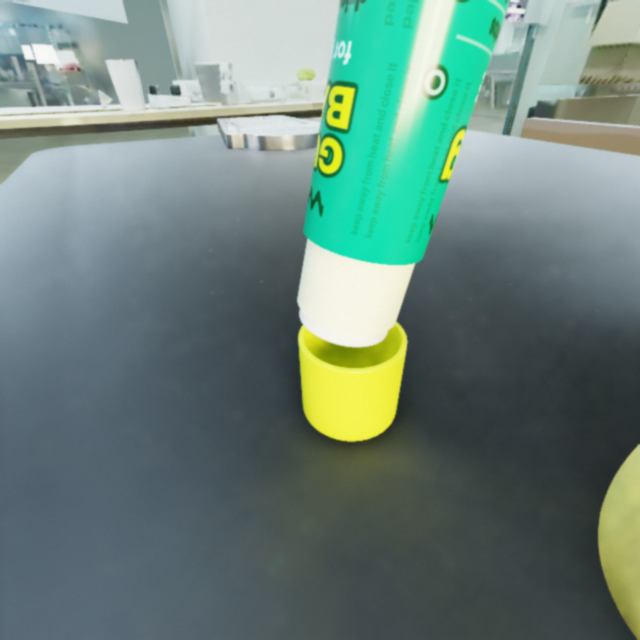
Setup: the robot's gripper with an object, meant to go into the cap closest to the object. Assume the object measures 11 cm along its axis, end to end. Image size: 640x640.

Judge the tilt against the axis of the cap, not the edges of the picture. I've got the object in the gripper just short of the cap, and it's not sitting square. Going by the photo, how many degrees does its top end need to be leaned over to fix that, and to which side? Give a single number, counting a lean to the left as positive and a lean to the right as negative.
11°

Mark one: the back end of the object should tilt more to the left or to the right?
left

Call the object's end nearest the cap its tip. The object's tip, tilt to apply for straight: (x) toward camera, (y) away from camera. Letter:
y

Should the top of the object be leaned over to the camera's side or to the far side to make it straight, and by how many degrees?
To the camera's side, 5 degrees.

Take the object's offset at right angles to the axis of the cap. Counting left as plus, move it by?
-2.7 mm

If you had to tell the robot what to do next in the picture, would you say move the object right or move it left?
I'd say move it right.
